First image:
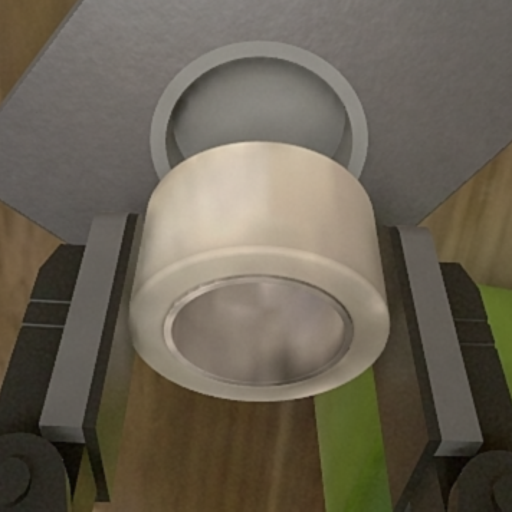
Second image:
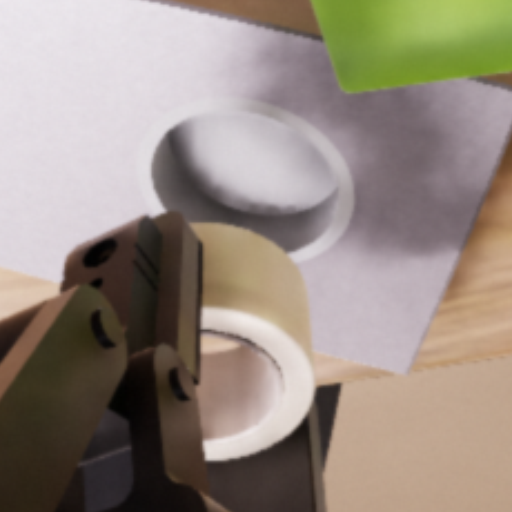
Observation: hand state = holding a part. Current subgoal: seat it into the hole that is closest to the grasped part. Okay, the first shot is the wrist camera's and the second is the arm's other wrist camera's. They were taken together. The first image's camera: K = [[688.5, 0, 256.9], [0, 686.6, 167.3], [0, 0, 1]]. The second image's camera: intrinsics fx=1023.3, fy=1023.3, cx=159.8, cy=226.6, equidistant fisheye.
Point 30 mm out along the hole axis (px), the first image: [260, 218]
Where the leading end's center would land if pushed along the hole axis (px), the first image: [258, 143]
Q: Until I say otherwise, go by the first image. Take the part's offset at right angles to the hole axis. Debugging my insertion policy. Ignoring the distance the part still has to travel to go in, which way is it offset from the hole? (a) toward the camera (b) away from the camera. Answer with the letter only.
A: a
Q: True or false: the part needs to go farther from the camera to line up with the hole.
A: True
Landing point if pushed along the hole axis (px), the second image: [241, 189]
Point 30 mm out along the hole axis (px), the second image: [210, 289]
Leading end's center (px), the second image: [204, 303]
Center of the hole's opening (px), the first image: [259, 146]
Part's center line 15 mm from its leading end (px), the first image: [258, 294]
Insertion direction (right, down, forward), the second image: [0.27, -0.68, 0.68]
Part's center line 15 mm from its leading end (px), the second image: [203, 358]
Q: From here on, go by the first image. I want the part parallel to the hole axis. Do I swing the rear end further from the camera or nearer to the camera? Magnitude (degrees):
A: 15 degrees nearer
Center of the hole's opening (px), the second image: [243, 187]
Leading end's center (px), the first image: [260, 225]
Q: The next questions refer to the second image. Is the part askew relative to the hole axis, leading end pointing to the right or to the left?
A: Left
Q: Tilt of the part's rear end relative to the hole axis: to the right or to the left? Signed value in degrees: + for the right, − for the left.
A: +11
